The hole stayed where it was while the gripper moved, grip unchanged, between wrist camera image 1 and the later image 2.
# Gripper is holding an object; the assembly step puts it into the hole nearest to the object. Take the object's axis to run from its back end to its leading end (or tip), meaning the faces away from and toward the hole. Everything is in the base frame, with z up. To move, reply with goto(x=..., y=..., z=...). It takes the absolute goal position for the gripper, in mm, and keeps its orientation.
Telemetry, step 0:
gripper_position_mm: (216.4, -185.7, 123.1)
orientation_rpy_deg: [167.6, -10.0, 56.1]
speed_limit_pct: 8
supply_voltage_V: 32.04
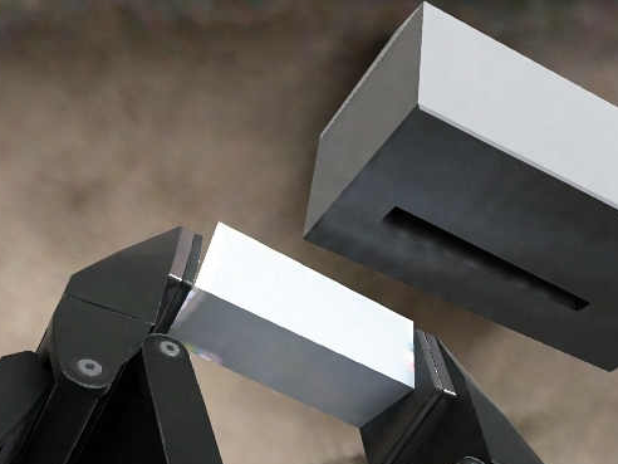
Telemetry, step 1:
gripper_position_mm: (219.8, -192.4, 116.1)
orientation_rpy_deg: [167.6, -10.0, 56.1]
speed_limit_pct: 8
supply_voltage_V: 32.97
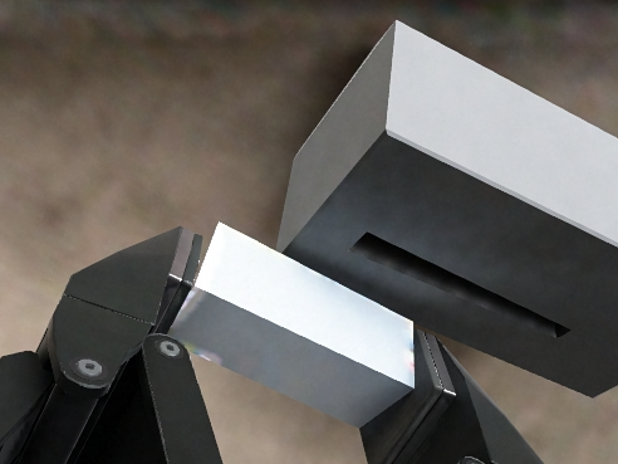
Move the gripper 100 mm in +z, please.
goto(x=219.8, y=-192.4, z=216.1)
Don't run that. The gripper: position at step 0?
(216.4, -185.7, 123.1)
